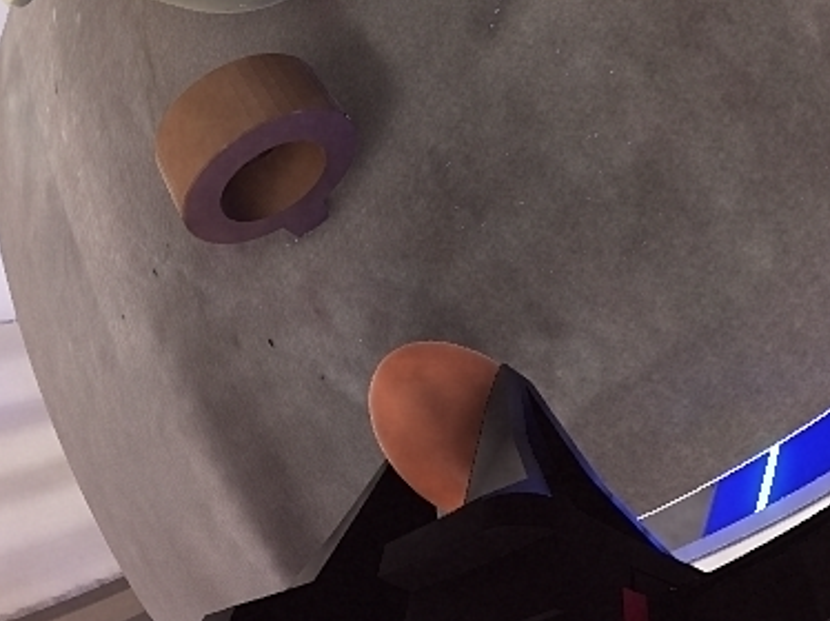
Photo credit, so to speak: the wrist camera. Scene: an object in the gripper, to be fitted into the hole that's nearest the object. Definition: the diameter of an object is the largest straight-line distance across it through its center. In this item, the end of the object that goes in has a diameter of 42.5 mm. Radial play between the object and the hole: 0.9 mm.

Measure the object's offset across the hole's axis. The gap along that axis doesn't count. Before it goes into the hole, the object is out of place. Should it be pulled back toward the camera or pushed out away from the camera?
Pushed out

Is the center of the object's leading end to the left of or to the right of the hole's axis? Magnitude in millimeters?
left, 0.3 mm

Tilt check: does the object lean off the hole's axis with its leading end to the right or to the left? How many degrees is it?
left, 10°

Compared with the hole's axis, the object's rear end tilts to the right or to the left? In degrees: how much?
right, 10°

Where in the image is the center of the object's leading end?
(386, 357)

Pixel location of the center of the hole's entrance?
(274, 183)

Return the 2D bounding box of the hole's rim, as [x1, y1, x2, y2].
[220, 140, 326, 221]

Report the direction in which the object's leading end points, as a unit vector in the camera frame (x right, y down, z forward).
[-0.72, -0.62, 0.30]

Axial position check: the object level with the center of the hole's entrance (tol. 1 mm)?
no

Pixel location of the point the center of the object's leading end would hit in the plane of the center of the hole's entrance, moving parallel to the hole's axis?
(258, 158)

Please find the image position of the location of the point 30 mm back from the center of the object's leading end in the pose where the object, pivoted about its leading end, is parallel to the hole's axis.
(447, 442)
